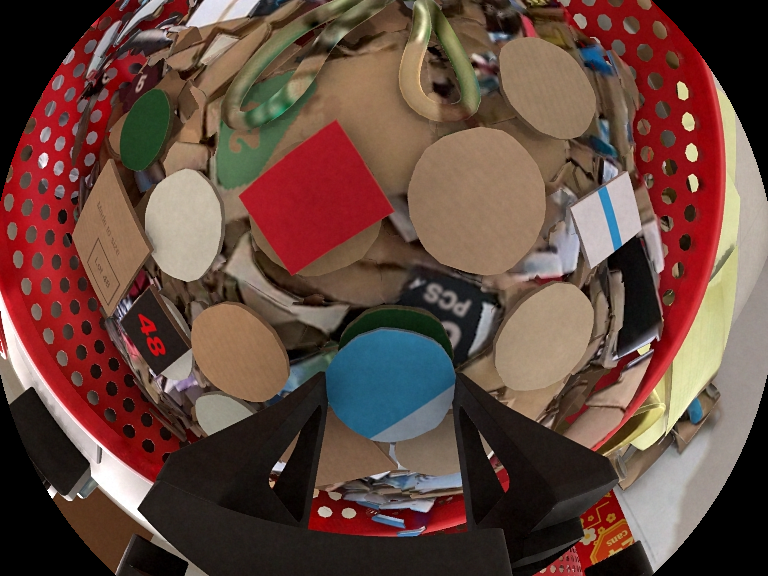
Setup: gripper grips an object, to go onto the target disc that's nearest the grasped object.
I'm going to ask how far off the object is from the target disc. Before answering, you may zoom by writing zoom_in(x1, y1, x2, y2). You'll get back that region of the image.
zoom_in(290, 270, 510, 490)
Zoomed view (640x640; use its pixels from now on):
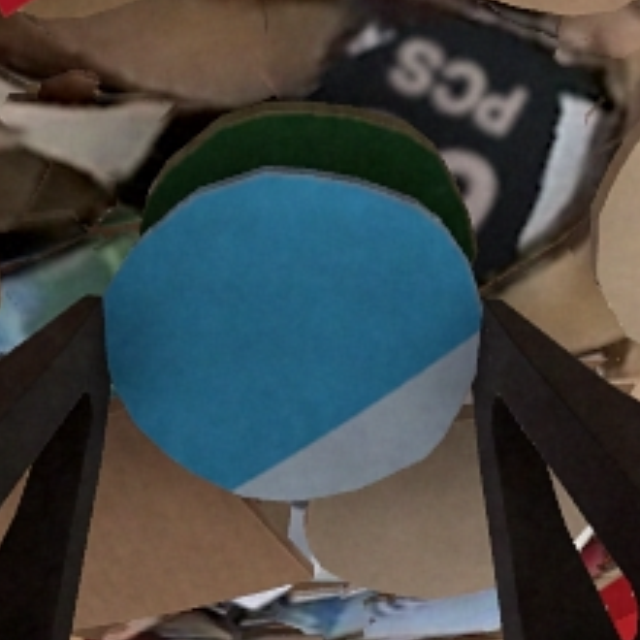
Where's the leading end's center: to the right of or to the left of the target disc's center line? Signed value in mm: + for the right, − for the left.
-3
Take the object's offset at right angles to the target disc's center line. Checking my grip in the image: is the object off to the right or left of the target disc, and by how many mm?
Left, 3 mm
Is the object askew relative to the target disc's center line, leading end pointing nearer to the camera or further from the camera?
Further
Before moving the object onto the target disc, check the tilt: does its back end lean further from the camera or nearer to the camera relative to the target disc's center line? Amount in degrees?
Nearer, 12°
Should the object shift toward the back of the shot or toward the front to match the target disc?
Toward the front
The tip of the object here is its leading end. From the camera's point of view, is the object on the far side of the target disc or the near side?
The far side
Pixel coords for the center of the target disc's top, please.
[308, 267]
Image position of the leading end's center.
[292, 341]
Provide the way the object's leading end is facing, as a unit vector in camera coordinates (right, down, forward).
[0.02, -0.09, 1.00]
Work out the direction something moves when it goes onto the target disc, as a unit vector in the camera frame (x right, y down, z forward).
[0.01, -0.31, 0.95]
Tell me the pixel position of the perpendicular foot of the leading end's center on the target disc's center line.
[309, 292]
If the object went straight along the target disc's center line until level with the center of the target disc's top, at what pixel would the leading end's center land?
[291, 315]
